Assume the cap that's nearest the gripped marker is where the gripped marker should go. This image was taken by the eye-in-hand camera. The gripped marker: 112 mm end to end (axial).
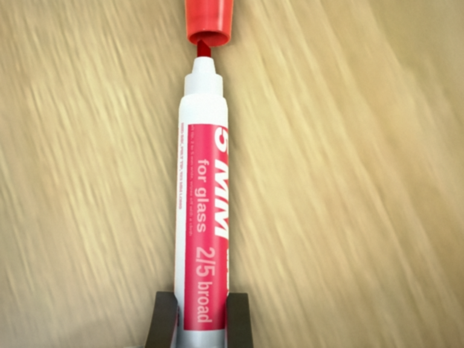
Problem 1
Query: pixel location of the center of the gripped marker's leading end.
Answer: (202, 41)

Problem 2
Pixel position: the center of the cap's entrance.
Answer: (208, 38)

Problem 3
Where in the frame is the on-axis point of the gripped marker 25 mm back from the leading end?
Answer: (201, 112)

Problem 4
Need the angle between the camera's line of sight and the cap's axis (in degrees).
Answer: 67

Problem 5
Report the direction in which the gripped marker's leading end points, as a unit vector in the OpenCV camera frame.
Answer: [0.00, -0.99, 0.15]

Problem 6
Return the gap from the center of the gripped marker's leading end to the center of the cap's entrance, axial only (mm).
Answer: 1.1

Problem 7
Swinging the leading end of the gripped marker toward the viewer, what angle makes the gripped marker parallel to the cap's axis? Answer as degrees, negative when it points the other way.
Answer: 0
